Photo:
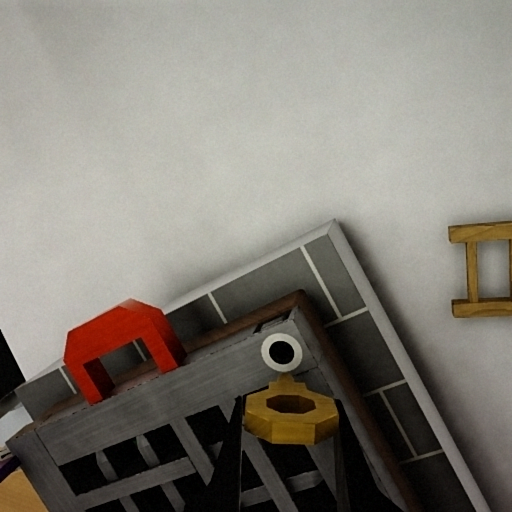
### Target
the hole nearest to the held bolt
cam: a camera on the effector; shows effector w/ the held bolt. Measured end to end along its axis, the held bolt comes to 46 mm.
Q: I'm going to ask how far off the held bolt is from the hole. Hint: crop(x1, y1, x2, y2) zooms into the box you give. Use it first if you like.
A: crop(220, 310, 370, 460)
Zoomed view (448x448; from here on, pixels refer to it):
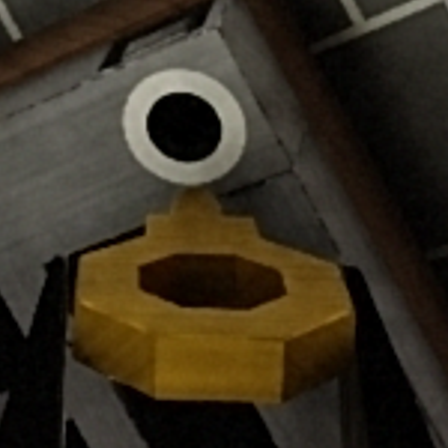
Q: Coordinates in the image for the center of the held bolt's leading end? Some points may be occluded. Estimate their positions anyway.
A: [194, 202]
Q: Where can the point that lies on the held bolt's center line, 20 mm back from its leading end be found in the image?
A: [203, 263]
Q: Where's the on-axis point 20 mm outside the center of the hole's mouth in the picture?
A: [148, 209]
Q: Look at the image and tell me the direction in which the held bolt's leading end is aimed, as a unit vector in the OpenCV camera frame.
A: [0.01, -0.06, 1.00]
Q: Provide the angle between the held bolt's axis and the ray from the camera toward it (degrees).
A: 18
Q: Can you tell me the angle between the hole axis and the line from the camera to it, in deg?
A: 28
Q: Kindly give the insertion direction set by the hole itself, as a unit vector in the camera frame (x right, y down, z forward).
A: [0.24, -0.24, 0.94]
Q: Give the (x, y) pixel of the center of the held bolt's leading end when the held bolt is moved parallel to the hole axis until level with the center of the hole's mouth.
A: [199, 188]
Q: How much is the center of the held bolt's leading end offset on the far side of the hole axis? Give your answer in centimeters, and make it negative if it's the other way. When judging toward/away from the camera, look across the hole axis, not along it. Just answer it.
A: +0.7
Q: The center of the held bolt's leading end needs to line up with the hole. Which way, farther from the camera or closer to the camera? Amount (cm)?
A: 0.7 cm closer
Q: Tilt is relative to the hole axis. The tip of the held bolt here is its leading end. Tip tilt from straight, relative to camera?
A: 15° away from the camera.
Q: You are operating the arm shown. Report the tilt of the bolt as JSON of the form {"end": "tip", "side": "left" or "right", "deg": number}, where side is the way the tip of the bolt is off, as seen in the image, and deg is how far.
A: {"end": "tip", "side": "left", "deg": 9}
